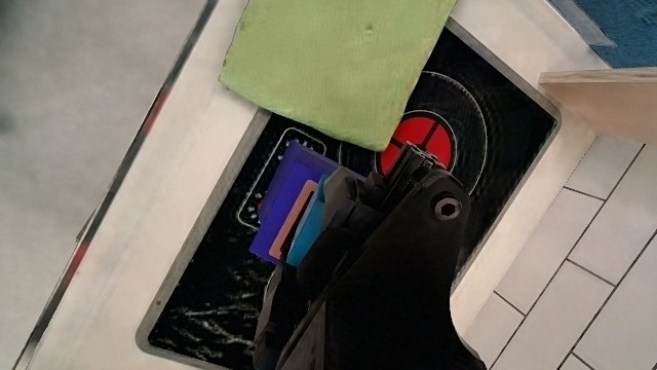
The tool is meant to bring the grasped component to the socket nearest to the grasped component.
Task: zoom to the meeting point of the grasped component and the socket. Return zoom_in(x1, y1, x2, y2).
zoom_in(220, 70, 490, 340)
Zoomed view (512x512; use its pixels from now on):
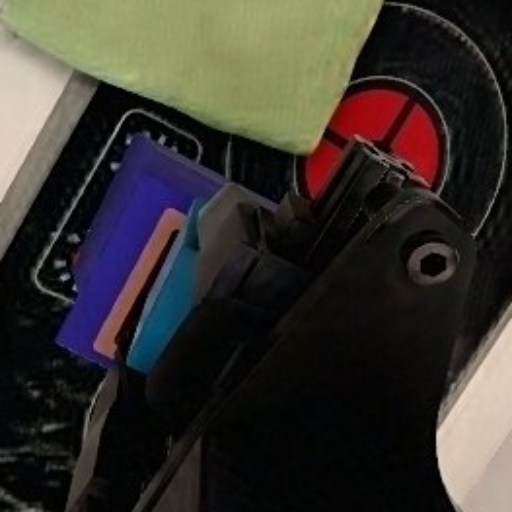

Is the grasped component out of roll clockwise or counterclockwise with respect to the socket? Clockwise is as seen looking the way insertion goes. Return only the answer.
Counterclockwise

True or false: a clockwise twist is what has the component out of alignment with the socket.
False

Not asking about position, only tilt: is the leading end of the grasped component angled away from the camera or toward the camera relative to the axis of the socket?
Toward

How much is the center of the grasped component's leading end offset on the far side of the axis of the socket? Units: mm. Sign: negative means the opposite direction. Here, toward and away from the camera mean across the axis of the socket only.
-13.2

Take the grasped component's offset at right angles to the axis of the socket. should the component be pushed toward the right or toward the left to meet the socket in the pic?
toward the left

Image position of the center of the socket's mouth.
[205, 318]

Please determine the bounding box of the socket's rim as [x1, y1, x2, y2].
[112, 227, 301, 403]

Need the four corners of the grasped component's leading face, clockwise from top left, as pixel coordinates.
[196, 193], [318, 249], [260, 351], [145, 301]

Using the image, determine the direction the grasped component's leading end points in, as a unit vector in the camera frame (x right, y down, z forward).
[0.07, -0.35, 0.93]

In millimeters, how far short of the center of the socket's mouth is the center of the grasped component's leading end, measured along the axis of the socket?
4.9 mm

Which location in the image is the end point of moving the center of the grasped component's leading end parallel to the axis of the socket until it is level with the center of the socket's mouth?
[229, 269]
